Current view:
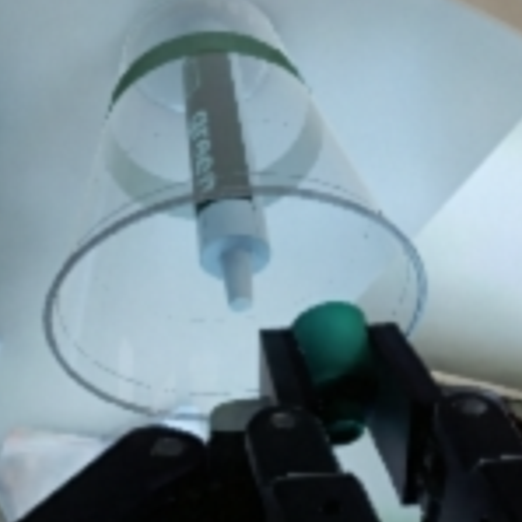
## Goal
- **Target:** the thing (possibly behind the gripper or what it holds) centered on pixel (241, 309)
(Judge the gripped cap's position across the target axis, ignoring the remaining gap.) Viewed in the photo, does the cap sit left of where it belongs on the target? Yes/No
No

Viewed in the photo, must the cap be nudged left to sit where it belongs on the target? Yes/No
Yes

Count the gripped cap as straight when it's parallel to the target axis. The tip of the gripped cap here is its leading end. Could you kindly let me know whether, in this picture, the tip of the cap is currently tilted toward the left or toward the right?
The tip is tilted toward the right.

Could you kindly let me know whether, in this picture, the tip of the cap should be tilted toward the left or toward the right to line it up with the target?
The tip should be tilted toward the left.

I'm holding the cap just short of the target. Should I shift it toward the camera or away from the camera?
I should shift it away from the camera.

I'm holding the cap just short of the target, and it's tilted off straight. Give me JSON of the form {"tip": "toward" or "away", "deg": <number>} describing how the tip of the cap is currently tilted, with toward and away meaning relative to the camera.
{"tip": "away", "deg": 5.3}

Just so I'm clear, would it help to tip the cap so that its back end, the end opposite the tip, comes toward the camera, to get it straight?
No
